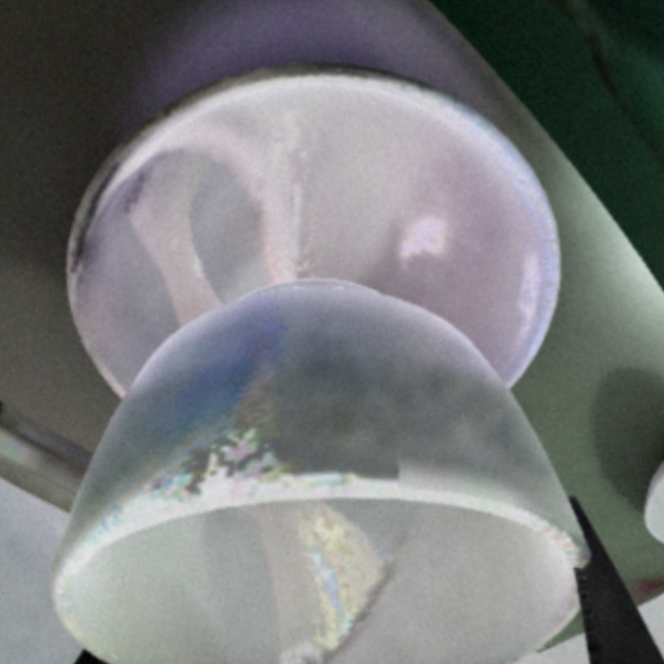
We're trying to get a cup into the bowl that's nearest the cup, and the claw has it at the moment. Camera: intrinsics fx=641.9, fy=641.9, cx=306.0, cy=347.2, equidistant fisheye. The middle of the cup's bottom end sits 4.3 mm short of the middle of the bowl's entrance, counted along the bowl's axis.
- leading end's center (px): [312, 371]
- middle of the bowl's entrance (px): [315, 315]
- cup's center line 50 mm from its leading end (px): [323, 639]
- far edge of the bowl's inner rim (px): [321, 466]
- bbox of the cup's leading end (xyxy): [195, 276, 429, 445]
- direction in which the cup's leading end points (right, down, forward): [-0.02, -0.67, 0.74]
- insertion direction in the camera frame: [-0.02, -0.65, 0.76]
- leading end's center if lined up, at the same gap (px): [316, 331]
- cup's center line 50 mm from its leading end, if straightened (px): [321, 636]
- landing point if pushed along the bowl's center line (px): [312, 355]
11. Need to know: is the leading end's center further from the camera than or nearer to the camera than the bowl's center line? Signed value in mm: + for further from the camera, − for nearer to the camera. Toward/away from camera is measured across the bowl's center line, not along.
9.3
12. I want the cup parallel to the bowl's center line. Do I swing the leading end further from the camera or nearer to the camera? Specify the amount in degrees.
further, 1°
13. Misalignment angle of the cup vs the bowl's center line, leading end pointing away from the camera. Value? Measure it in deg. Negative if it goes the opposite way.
-1
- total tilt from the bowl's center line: 1°
